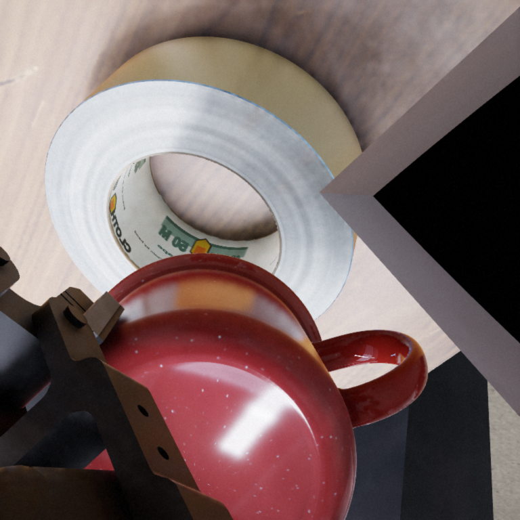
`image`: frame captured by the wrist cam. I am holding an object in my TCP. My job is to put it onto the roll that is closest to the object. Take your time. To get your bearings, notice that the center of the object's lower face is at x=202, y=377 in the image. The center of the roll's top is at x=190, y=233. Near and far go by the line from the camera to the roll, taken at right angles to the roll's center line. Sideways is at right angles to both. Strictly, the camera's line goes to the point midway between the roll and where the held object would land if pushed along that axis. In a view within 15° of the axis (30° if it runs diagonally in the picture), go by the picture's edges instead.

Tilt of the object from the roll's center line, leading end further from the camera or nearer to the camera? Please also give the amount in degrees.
further, 36.6 deg
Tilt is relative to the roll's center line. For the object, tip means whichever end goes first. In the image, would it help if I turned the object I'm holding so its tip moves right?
Yes
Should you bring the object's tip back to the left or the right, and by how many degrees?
The right, 3.1°
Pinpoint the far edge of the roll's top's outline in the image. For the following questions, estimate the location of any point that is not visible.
x=149, y=327
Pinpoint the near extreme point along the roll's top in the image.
x=247, y=102
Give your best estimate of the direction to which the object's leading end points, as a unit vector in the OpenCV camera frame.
[-0.07, -0.12, 0.99]
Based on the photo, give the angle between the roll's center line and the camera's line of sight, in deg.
41.7 deg
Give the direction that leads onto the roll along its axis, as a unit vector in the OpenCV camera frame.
[0.24, -0.61, 0.75]
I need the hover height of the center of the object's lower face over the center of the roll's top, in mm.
65.8 mm
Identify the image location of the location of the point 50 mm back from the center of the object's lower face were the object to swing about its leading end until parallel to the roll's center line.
x=150, y=501
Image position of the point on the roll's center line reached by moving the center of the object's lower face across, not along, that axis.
x=130, y=339
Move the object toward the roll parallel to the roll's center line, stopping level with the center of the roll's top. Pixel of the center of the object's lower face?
x=248, y=265
